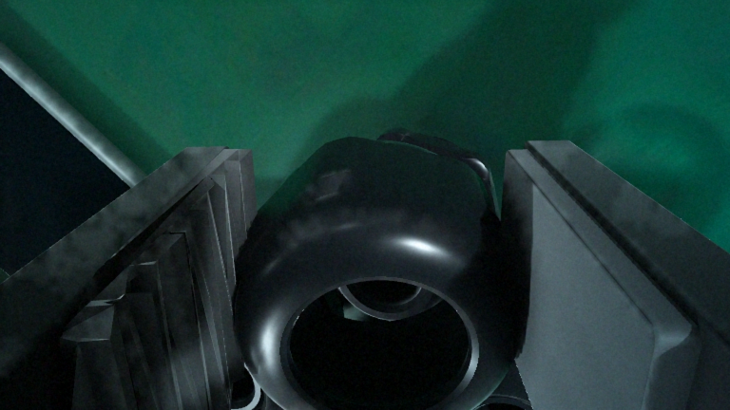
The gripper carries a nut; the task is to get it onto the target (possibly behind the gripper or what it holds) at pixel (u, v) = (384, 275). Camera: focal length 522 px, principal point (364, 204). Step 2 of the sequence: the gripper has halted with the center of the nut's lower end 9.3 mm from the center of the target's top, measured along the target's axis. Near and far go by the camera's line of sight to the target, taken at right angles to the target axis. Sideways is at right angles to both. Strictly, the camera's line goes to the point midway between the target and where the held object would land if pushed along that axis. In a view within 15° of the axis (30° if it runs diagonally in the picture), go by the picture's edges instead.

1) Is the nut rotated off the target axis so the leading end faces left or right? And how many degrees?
left, 17°
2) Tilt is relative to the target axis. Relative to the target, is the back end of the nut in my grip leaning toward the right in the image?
Yes
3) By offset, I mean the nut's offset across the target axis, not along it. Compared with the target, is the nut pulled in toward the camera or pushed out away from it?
Pulled in
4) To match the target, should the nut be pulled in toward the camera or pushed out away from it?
Pushed out
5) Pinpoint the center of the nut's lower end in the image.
(376, 243)
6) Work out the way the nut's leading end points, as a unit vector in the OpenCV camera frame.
[0.01, -0.47, 0.88]
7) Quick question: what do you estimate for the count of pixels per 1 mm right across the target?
5.2
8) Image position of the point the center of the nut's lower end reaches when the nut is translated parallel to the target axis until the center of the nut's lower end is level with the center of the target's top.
(389, 222)
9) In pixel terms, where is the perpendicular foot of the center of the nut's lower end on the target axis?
(371, 301)
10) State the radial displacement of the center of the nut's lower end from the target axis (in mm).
11.6 mm
